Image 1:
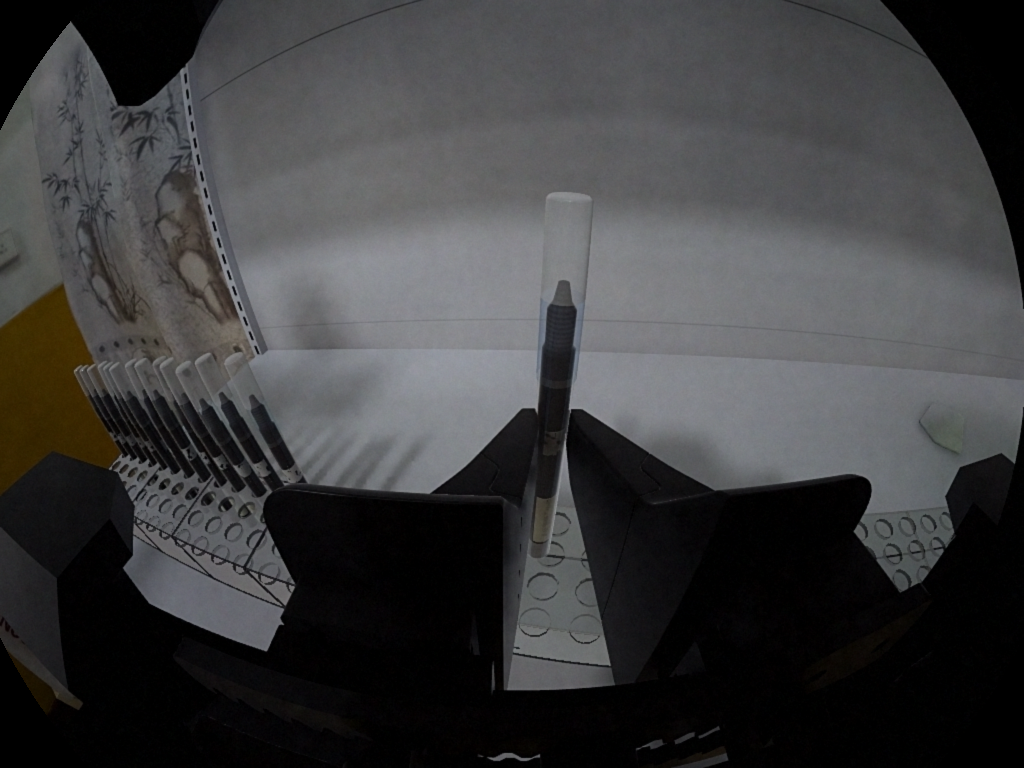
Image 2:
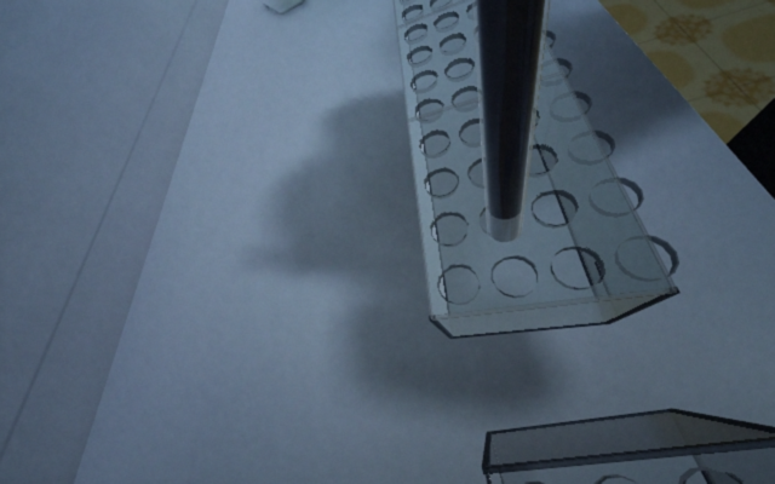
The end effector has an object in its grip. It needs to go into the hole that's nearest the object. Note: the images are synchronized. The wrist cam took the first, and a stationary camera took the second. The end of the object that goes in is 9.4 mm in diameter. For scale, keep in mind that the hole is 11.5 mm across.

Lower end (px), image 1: (537, 549)
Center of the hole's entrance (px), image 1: (550, 553)
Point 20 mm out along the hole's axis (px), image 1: (548, 526)
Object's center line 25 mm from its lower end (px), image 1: (541, 515)
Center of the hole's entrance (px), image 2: (499, 218)
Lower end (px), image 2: (504, 230)
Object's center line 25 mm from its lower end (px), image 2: (505, 171)
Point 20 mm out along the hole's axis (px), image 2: (501, 181)
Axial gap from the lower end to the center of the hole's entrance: 1.9 mm
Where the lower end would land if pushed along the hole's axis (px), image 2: (503, 232)
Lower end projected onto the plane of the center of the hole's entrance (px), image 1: (537, 551)
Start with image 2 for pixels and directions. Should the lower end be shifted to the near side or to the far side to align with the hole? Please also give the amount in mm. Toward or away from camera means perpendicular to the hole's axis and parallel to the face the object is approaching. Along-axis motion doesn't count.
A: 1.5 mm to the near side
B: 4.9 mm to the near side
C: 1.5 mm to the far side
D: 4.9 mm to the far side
D
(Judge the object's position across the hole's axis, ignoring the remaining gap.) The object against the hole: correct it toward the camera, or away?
away
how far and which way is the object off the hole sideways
1.6 mm right
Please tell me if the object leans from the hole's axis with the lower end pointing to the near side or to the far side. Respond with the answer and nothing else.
Near side
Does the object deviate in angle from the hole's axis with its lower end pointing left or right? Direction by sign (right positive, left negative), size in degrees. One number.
1.7
